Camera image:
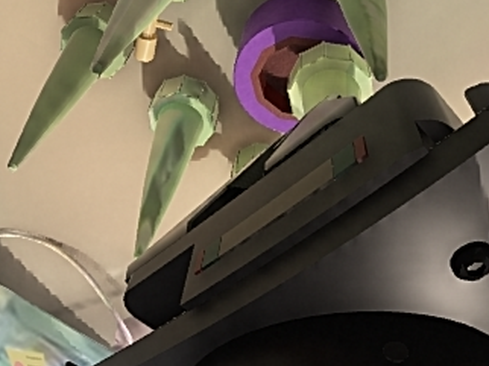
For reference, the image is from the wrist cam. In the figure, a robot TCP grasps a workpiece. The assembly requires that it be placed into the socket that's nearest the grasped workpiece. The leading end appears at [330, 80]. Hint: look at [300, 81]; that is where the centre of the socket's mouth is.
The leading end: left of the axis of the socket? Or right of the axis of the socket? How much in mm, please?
11.7 mm right
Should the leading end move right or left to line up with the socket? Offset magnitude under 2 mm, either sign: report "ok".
left
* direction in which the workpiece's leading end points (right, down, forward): [0.01, -0.39, 0.92]
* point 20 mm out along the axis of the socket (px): [299, 109]
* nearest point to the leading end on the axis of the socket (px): [300, 87]
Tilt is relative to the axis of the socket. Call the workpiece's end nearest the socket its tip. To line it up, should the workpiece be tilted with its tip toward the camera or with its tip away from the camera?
Tilt it 8° with its tip toward the camera.
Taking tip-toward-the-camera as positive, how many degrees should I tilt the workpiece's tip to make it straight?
8 degrees
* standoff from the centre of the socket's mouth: 4.6 mm
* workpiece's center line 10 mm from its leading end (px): [331, 90]
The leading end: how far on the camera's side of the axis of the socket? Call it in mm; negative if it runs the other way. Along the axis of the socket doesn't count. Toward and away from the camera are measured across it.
2.7
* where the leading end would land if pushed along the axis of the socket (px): [329, 74]
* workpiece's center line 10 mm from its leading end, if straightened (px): [331, 94]
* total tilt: 8°
